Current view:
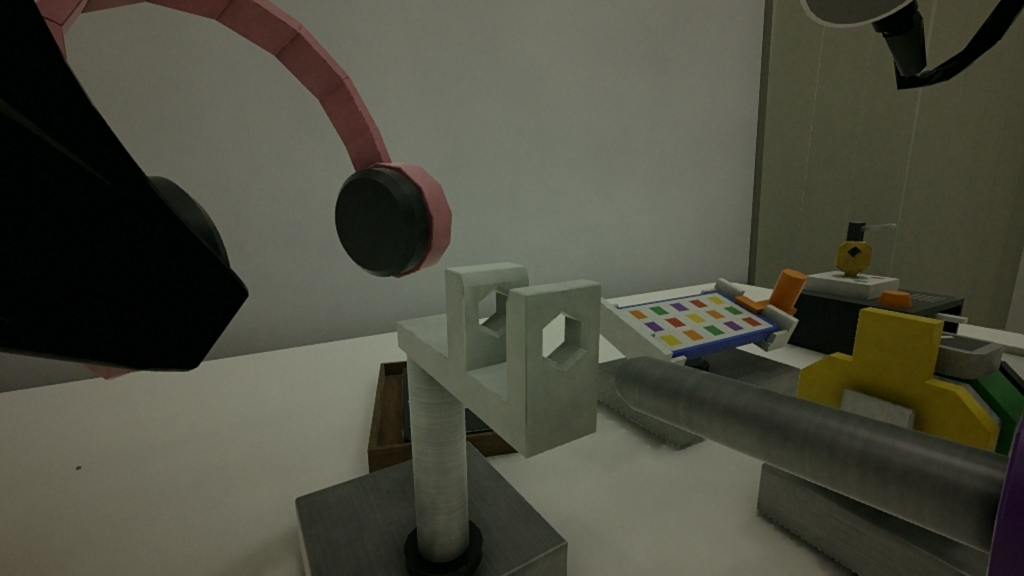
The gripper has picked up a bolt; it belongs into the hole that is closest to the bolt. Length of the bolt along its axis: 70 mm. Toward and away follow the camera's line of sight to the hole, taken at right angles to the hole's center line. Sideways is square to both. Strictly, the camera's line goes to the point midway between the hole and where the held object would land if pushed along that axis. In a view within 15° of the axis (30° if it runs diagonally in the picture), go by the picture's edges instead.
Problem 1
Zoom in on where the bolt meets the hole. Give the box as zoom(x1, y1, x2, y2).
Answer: zoom(410, 116, 870, 576)
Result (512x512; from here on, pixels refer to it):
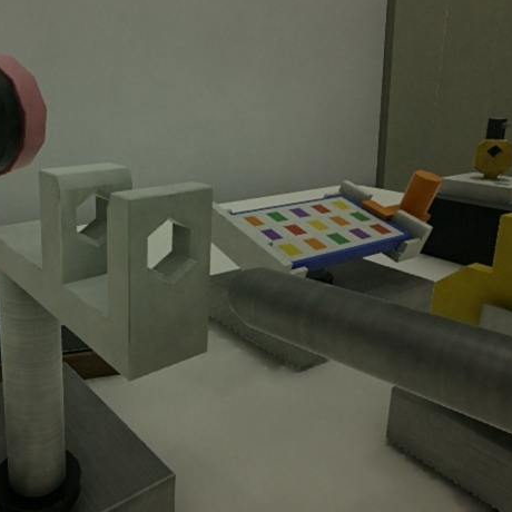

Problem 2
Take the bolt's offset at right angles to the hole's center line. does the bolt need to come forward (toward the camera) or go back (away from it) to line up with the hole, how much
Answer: back, 3 mm

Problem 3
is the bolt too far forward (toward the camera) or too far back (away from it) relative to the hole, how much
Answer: too far forward, 3 mm

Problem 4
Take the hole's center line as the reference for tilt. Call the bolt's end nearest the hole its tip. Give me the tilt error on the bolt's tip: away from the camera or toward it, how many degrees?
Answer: Toward the camera, 3°

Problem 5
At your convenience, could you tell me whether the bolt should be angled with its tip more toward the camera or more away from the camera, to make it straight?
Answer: Away
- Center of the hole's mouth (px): x=172, y=249
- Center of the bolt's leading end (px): x=240, y=290
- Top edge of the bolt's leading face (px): x=248, y=266
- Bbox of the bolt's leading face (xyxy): [223, 265, 256, 315]
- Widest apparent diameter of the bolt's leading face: 51 px
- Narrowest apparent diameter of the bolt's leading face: 30 px
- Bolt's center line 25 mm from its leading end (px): x=455, y=364
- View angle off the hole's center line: 43°
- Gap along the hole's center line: 18 mm
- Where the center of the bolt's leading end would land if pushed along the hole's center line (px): x=157, y=253
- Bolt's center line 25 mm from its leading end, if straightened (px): x=444, y=381
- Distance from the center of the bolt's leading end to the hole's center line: 3 mm
